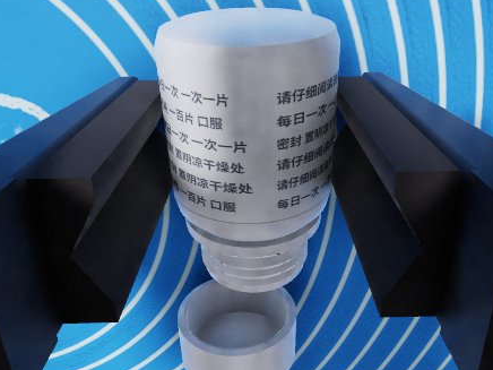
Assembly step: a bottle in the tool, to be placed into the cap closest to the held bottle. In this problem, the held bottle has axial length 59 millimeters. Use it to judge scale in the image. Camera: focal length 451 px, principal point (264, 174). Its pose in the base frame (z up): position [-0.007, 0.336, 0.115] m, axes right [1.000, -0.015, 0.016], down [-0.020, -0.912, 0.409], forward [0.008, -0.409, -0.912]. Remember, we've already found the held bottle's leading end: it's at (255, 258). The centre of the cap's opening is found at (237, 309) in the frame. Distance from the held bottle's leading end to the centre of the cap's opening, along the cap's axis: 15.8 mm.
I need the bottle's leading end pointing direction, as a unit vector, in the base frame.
[0.00, -1.00, -0.09]

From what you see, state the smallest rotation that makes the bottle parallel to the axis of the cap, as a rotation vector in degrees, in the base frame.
[-5, 0, 0]

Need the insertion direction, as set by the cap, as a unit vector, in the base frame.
[0.00, -1.00, 0.00]

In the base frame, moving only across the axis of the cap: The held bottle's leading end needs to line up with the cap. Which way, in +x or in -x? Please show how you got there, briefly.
Move right ≈ -5.2 mm, along [1.00, 0.00, -0.05]
Move away from the camera ≈ -0.3 mm, along [-0.05, 0.00, -1.00]
x: -5.2 × 1.0 + -0.3 × -0.05 = -5.2 mm
Answer: -x

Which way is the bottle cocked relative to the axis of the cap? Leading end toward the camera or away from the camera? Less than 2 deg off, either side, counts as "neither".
away

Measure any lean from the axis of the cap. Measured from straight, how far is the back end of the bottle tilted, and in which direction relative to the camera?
5°, toward the camera
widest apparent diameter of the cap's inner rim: 103 px
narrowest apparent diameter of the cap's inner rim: 70 px
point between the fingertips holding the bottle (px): (251, 124)
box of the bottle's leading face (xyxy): [205, 229, 304, 293]
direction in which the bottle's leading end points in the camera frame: [0.02, 0.87, 0.49]
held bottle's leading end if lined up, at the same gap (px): (234, 260)
